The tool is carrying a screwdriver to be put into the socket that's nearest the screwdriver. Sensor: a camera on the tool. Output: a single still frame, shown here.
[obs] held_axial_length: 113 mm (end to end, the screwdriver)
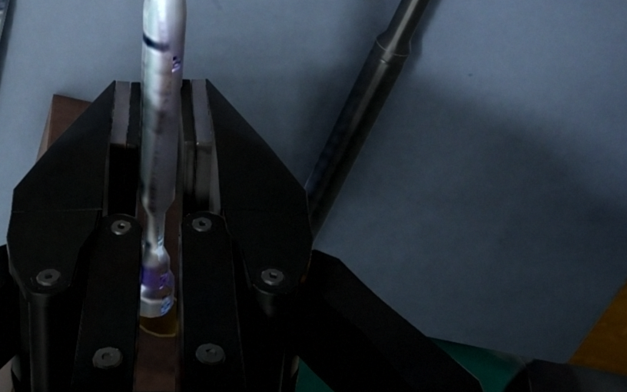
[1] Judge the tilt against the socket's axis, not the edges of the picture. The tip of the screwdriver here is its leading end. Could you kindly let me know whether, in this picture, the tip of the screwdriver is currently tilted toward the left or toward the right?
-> The tip is tilted toward the right.

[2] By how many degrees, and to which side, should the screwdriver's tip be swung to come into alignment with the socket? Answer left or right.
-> 12 degrees, left

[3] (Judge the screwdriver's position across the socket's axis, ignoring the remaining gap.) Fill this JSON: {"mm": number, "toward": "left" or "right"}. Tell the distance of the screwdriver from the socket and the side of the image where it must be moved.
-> {"mm": 3, "toward": "right"}

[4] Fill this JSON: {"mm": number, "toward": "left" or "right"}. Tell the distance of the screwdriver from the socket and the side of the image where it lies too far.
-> {"mm": 3, "toward": "left"}

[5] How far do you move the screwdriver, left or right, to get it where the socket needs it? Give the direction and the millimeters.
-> 3 mm right

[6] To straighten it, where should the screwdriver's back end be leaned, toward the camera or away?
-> It should be leaned away from the camera.

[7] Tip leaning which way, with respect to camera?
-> Away from the camera.

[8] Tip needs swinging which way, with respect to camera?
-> Toward the camera.
